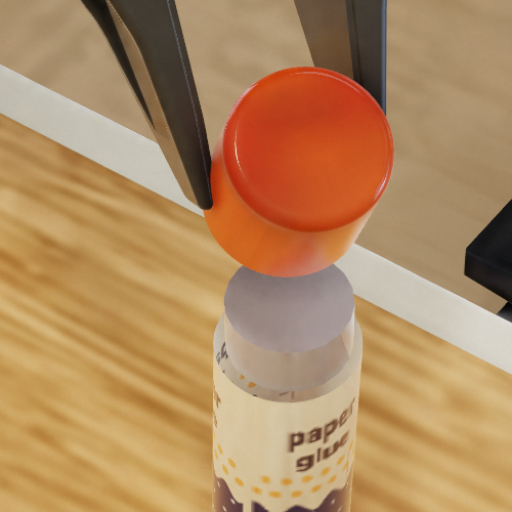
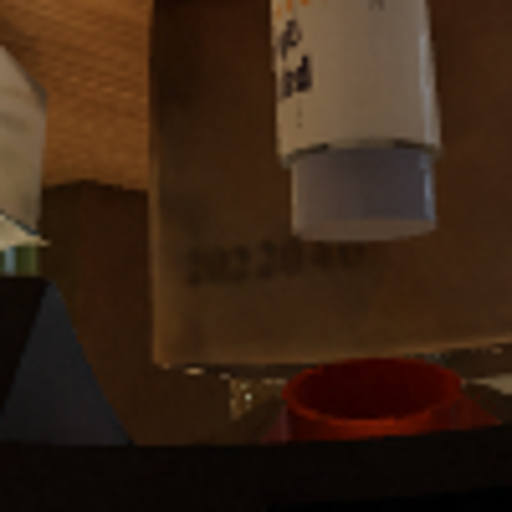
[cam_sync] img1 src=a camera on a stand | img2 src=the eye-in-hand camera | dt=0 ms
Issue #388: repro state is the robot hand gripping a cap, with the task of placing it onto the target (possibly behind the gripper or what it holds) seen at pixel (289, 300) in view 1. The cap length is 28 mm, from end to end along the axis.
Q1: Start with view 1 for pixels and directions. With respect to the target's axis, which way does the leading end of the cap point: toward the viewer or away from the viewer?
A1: away

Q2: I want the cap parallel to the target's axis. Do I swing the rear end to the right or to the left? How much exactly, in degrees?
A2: 7.1 degrees left

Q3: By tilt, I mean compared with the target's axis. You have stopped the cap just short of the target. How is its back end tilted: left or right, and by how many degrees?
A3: Right, 7.1°

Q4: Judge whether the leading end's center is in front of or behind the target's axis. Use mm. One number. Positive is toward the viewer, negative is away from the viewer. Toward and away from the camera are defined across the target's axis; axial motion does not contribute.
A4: -1.9

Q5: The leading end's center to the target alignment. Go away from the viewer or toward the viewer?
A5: toward

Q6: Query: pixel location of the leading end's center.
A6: [284, 197]

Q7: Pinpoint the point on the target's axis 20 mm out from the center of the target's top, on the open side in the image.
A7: [289, 225]

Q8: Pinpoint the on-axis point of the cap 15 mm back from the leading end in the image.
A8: [296, 169]

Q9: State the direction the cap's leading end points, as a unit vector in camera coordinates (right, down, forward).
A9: [-0.19, 0.26, 0.95]

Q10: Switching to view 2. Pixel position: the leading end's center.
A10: [372, 388]

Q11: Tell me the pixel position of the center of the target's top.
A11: [365, 230]

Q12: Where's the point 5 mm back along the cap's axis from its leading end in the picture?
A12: [373, 417]

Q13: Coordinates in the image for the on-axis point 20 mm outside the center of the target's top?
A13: [372, 357]

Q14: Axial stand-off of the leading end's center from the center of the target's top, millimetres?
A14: 24.8 mm

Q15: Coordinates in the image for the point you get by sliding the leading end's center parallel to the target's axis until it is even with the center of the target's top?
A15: [364, 228]

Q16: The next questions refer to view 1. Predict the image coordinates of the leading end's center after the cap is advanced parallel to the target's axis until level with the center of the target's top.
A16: [283, 291]
